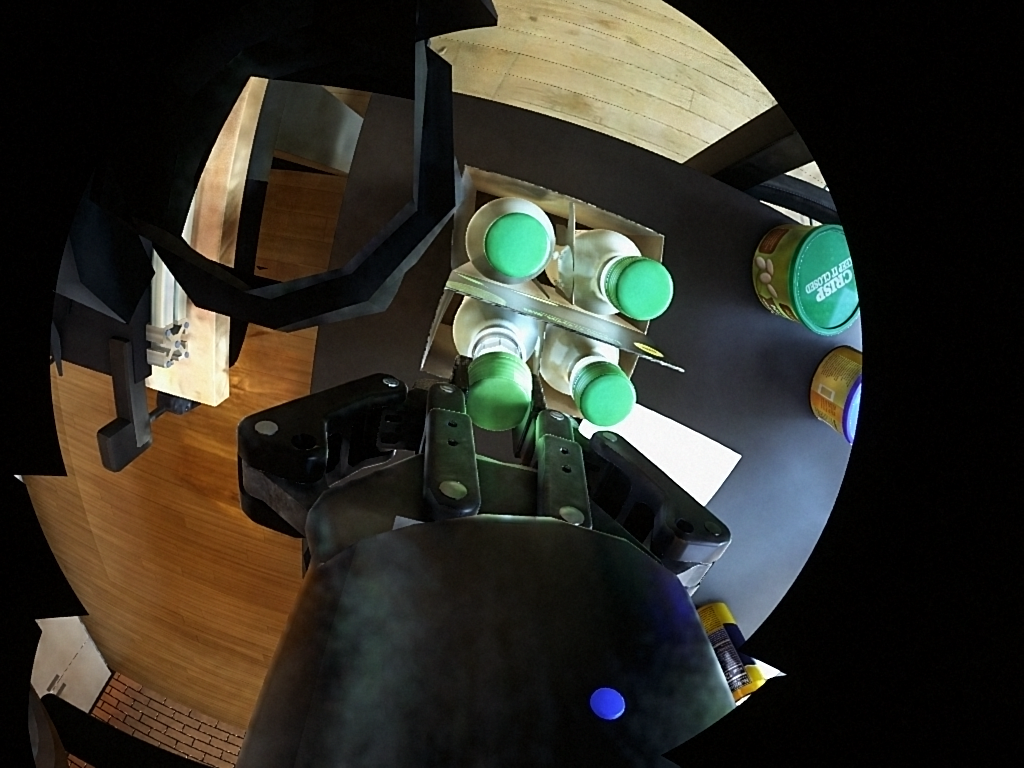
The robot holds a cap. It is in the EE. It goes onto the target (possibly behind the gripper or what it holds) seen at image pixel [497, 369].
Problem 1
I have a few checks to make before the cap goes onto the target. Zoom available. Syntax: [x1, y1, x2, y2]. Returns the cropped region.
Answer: [440, 310, 560, 430]
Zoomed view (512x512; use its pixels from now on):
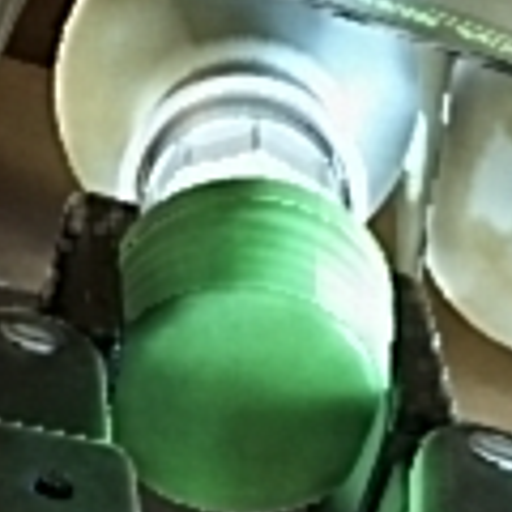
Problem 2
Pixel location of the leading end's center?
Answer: (249, 295)
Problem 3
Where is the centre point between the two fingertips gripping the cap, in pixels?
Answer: (222, 322)
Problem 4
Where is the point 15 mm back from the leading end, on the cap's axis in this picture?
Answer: (241, 393)
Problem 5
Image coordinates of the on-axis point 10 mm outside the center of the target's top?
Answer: (245, 288)
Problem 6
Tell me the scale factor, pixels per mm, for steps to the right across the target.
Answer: 10.4
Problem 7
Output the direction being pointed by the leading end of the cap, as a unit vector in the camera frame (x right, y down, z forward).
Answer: [0.02, -0.57, 0.82]
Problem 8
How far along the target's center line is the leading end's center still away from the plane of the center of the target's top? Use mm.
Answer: 8 mm
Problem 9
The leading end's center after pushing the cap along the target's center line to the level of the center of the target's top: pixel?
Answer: (248, 268)
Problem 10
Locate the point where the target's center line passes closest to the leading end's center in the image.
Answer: (244, 280)
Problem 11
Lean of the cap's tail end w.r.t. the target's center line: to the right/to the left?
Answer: left
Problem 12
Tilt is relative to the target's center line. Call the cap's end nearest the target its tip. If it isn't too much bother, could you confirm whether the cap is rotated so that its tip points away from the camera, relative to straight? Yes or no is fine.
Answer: No
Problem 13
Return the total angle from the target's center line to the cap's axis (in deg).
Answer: 15.5°
